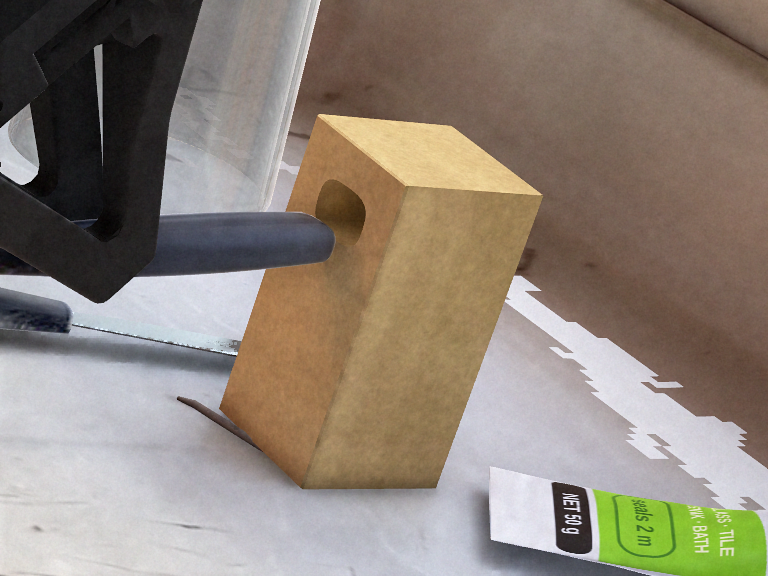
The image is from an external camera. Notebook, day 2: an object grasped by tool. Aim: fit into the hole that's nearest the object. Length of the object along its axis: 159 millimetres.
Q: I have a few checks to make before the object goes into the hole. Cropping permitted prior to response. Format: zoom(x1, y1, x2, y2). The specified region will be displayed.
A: zoom(110, 100, 470, 460)
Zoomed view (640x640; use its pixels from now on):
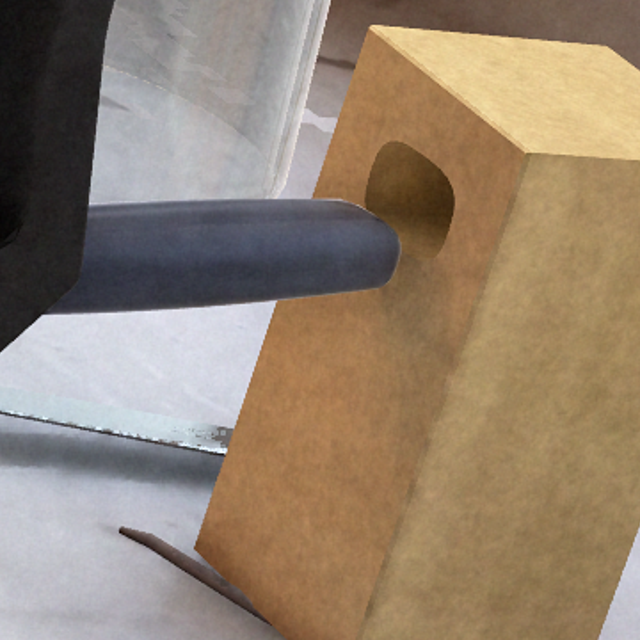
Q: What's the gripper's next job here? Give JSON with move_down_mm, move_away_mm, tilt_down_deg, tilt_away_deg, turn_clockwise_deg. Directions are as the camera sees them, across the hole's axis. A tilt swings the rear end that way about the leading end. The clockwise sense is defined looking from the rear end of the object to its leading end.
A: {"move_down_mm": -4.8, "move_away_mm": -0.2, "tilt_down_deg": -5, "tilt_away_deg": 9, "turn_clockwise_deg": 0}
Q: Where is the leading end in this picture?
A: [375, 242]
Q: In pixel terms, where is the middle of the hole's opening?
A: [409, 200]
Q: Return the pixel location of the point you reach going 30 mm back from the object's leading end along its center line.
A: [178, 255]
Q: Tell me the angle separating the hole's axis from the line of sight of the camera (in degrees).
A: 52°
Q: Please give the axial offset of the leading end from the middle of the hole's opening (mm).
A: 4.2 mm
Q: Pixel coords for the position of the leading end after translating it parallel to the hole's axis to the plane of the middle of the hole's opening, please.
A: [405, 244]
